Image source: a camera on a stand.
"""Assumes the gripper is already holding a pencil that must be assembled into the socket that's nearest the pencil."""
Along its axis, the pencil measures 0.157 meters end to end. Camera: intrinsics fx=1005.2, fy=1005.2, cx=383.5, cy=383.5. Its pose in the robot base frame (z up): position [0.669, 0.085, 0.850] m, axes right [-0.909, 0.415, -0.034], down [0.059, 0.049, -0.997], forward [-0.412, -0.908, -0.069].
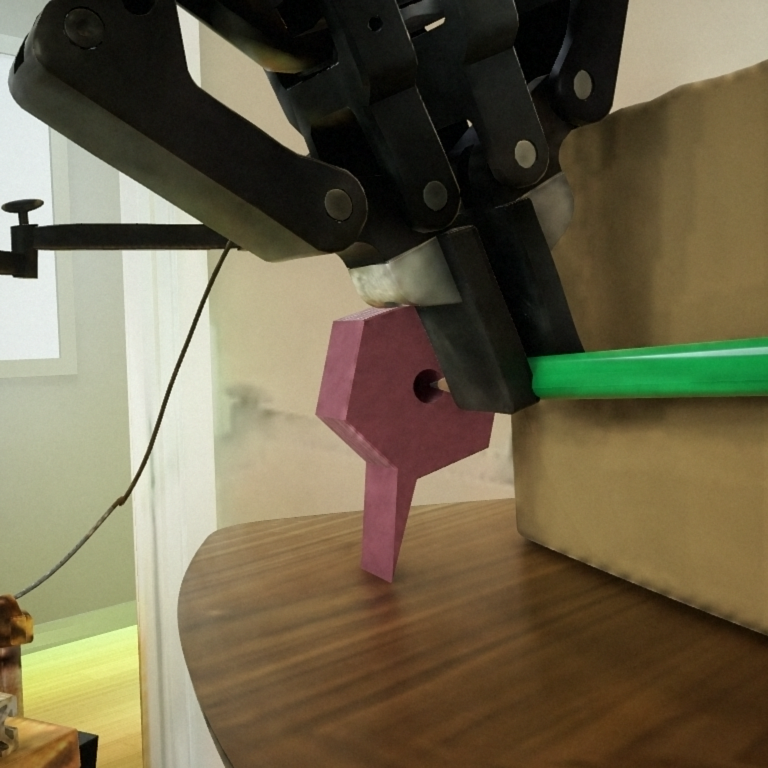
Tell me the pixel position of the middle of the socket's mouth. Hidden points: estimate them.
(428, 386)
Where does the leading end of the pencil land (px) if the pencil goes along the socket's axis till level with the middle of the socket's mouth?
(427, 384)
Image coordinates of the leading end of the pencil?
(430, 385)
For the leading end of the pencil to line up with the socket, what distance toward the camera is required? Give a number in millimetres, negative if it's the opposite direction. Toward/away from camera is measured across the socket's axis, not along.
0
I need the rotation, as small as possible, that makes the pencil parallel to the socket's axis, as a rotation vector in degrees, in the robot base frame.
[-4, 0, 1]
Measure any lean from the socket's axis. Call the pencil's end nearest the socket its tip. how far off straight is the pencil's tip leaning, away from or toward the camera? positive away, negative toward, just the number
+2°
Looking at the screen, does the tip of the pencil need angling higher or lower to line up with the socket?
Higher
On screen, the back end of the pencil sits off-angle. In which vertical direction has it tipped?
Up
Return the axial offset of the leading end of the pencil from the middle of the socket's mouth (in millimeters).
1
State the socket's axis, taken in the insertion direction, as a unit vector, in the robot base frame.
[0.04, -1.00, 0.00]
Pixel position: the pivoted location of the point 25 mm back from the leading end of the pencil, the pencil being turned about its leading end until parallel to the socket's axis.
(487, 390)
